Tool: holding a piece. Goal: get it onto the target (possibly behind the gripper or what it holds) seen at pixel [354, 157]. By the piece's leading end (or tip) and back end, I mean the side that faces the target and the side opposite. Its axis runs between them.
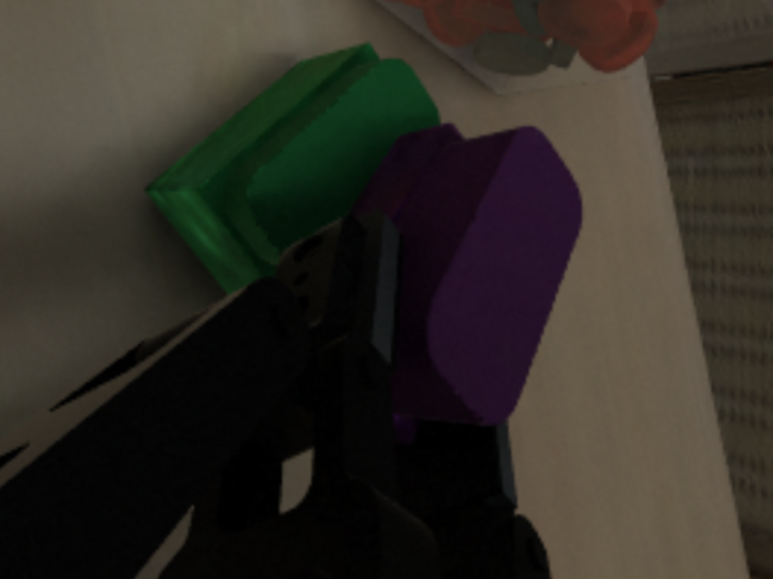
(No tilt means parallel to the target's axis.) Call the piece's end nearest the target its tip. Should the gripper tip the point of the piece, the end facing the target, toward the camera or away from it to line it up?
Away from it

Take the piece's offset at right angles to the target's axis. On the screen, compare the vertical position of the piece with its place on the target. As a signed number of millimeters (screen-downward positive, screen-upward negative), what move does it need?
-26.2 mm

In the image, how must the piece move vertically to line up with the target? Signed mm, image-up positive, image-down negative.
+26.2 mm

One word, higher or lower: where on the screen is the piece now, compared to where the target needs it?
lower

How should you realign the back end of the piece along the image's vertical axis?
Tilt it down

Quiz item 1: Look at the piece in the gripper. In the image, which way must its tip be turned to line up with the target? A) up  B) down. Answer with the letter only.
A

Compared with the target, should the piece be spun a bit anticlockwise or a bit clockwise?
clockwise

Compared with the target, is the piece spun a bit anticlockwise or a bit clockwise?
anticlockwise
